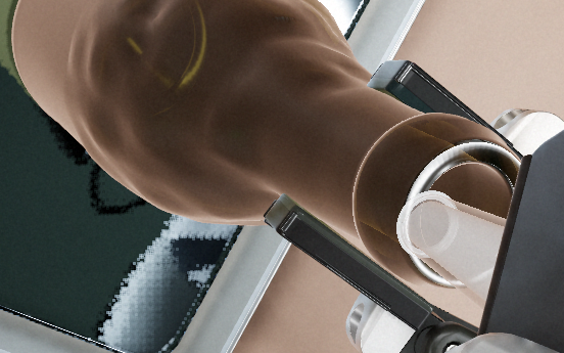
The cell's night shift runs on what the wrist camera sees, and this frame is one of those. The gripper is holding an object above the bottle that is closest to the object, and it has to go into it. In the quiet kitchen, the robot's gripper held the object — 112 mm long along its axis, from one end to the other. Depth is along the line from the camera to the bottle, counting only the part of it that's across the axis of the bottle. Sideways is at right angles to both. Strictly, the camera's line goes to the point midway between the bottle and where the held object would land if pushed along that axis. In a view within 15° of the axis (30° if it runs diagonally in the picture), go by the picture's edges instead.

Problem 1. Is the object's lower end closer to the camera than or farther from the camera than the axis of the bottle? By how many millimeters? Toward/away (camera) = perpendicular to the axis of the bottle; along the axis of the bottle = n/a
8.9 mm closer
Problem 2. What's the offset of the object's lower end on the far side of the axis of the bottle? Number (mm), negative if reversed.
-8.9
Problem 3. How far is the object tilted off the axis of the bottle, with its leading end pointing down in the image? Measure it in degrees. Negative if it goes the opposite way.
-0.2
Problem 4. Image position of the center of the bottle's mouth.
(470, 215)
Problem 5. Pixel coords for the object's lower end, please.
(426, 223)
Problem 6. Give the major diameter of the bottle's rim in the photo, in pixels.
110
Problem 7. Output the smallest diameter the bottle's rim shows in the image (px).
92
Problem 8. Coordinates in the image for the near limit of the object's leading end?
(399, 209)
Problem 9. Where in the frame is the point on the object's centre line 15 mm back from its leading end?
(467, 247)
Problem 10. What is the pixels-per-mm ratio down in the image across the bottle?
5.5
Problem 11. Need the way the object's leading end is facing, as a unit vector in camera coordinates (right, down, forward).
[-0.50, -0.23, 0.83]
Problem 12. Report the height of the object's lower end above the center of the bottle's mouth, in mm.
2.1
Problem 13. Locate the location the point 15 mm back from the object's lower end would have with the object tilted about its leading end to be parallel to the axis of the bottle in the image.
(466, 246)
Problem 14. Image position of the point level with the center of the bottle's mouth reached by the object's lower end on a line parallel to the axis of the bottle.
(420, 220)
